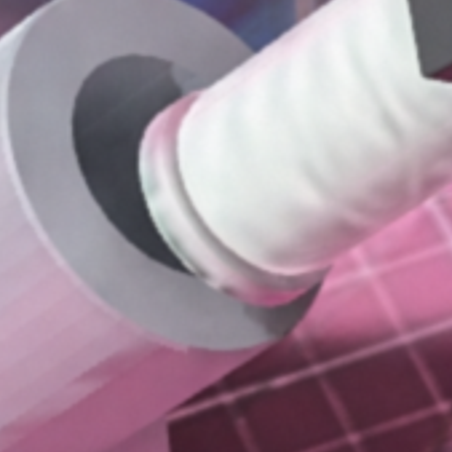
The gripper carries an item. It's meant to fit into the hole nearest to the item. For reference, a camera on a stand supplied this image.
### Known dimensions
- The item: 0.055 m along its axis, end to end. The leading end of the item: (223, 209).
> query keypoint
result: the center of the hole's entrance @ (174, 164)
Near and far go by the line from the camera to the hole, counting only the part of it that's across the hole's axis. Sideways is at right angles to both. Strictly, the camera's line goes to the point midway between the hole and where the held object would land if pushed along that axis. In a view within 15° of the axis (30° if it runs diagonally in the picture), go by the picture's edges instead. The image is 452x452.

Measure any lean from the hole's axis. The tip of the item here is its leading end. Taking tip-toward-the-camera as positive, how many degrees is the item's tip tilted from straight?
4 degrees

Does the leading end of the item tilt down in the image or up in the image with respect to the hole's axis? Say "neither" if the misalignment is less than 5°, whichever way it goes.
neither

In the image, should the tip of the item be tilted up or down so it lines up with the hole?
up

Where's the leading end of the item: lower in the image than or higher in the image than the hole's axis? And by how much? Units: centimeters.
0.57 cm lower

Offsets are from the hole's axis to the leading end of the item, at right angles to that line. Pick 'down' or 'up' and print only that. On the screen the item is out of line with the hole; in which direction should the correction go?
up

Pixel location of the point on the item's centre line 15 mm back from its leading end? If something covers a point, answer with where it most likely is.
(333, 127)

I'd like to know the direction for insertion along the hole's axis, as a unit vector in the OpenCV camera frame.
[-0.66, 0.43, 0.62]

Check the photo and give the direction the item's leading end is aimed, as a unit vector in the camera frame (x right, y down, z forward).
[-0.68, 0.48, 0.55]

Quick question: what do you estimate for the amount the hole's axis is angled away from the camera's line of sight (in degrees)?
46

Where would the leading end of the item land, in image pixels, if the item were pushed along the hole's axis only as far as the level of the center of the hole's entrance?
(201, 224)

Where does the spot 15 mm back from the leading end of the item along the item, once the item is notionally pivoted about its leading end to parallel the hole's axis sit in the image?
(330, 136)

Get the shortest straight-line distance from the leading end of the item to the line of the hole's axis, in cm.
0.59
